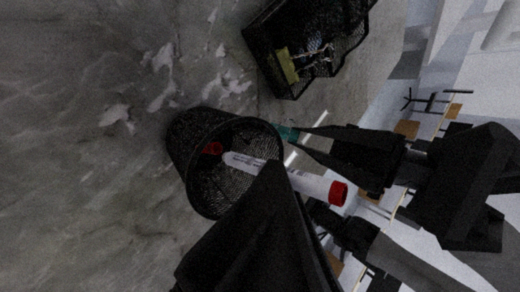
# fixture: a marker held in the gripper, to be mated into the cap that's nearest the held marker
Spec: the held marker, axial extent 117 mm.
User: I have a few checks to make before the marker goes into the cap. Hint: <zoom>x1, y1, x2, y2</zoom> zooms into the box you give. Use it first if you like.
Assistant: <zoom>170, 100, 270, 200</zoom>
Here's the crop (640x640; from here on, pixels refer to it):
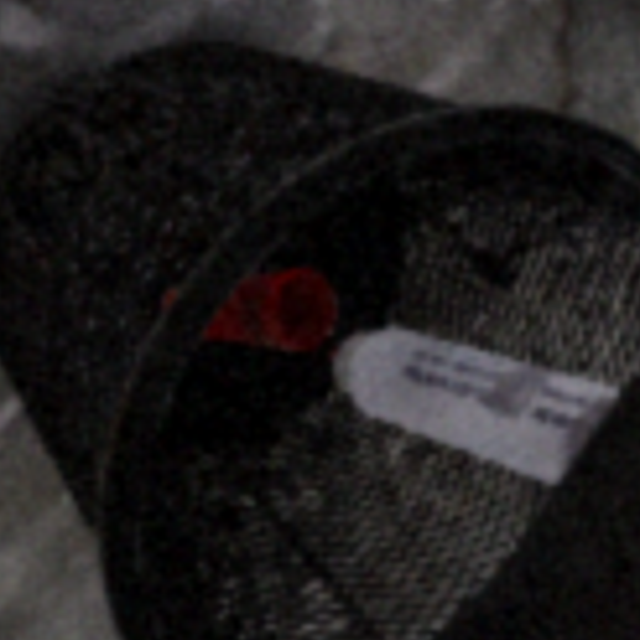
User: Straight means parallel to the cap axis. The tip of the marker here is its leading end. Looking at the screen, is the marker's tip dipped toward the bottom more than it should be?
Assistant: No
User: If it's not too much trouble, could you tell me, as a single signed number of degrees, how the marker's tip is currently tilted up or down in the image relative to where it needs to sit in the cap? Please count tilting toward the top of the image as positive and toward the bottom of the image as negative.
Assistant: +10°
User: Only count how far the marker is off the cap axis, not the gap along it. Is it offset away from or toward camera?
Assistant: Toward
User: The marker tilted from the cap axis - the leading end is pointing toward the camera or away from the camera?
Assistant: away
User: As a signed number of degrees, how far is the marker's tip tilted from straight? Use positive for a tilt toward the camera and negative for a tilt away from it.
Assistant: -11°
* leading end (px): (331, 354)
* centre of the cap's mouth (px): (307, 309)
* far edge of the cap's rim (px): (334, 309)
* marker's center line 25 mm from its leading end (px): (428, 385)
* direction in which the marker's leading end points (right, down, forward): [-0.73, -0.14, 0.67]
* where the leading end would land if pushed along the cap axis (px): (285, 353)
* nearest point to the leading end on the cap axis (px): (352, 308)
